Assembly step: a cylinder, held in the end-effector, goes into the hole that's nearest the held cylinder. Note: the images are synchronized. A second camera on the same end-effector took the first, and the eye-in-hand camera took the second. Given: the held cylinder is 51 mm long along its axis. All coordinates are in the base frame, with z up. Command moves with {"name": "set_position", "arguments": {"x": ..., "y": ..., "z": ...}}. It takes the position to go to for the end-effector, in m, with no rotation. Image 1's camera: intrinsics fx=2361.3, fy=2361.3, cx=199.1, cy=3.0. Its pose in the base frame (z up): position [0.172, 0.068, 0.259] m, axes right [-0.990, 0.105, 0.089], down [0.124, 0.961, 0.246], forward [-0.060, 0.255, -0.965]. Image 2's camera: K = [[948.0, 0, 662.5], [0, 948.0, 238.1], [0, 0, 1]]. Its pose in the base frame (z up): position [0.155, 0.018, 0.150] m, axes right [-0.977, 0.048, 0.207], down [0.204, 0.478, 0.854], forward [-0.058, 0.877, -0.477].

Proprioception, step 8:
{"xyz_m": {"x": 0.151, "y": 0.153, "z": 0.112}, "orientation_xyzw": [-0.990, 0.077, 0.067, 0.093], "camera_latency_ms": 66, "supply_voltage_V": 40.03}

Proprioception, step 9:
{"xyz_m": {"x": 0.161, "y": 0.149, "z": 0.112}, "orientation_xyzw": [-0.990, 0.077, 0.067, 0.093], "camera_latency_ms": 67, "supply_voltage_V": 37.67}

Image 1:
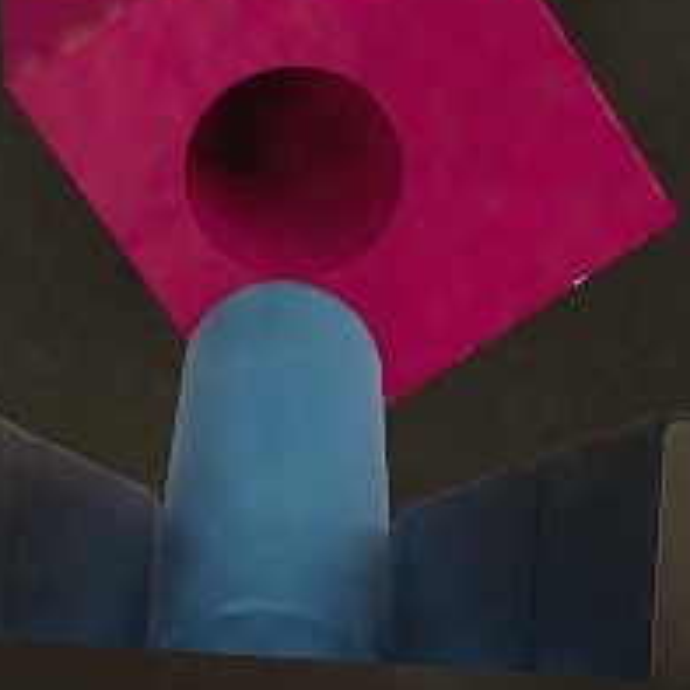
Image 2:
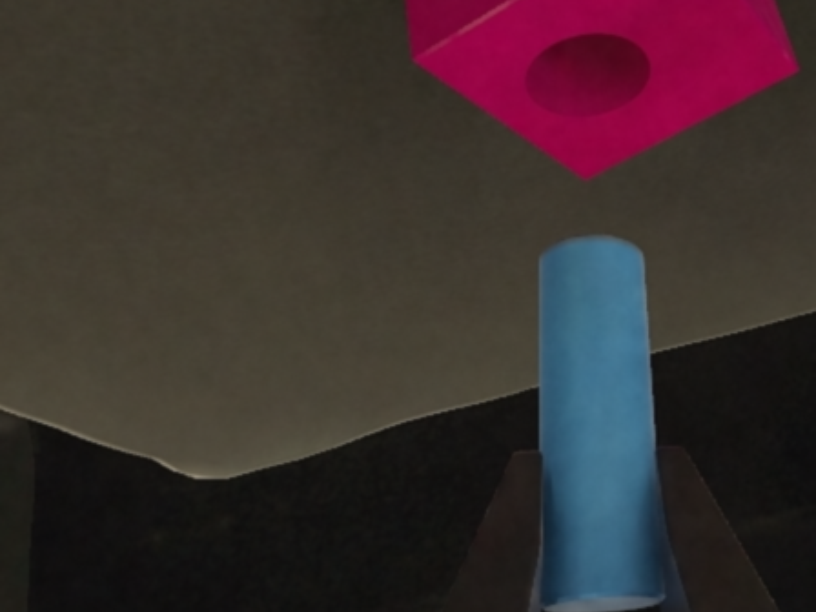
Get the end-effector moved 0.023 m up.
{"name": "set_position", "arguments": {"x": 0.161, "y": 0.149, "z": 0.135}}
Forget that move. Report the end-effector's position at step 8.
{"x": 0.151, "y": 0.153, "z": 0.112}
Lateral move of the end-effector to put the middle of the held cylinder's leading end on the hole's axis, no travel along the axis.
{"name": "set_position", "arguments": {"x": 0.156, "y": 0.142, "z": 0.112}}
